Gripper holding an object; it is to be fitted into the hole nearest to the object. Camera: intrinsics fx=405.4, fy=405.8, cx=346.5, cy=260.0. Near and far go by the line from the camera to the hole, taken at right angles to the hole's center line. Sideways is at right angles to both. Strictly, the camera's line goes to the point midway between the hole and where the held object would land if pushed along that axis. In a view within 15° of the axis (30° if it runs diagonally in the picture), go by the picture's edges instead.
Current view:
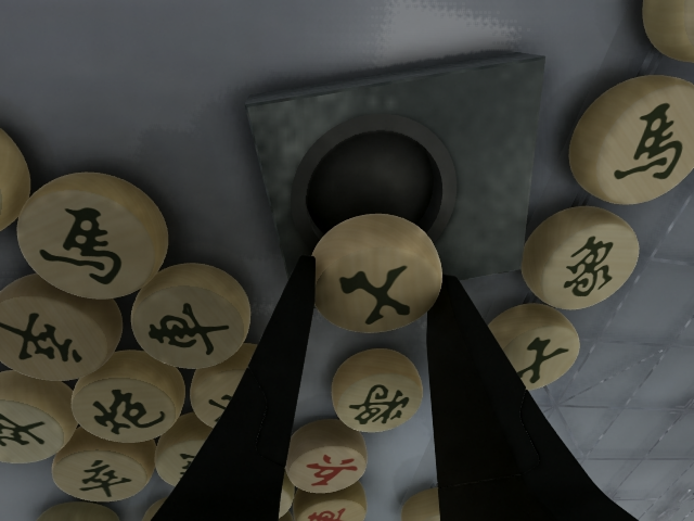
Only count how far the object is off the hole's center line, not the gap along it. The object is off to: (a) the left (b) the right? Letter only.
a
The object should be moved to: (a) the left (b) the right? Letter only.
b
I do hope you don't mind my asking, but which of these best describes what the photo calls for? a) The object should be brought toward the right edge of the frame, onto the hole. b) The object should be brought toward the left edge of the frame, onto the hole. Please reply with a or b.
a
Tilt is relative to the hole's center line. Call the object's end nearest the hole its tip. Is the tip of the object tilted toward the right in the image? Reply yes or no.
yes
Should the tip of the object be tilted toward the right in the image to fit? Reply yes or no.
no
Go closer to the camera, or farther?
Closer.
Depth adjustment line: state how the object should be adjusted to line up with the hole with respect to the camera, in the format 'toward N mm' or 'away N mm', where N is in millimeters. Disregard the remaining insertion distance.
toward 14.6 mm
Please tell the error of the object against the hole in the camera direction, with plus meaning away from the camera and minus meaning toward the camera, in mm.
+14.6 mm
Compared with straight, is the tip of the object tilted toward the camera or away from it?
The tip is tilted 10° toward the camera.
